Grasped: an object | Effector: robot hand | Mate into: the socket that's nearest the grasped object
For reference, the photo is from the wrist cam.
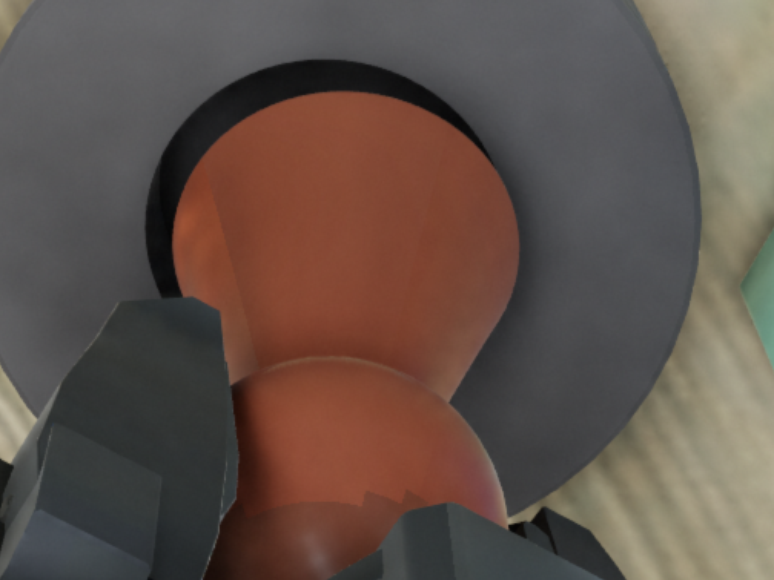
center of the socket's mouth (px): (325, 233)
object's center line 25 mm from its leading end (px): (338, 355)
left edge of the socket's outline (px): (145, 220)
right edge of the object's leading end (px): (517, 256)
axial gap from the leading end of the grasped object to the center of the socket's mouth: 4.2 mm
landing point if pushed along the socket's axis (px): (345, 231)
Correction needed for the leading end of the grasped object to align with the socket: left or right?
left
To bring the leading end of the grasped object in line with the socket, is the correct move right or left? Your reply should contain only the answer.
left
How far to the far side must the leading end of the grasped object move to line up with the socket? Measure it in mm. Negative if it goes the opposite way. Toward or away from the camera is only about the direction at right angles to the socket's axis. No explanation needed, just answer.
0.5
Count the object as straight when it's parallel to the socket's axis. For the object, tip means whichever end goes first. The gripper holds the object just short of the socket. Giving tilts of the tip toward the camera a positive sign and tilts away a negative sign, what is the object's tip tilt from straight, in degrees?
+6°
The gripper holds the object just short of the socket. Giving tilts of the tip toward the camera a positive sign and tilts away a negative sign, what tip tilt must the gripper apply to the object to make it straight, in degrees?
-6°
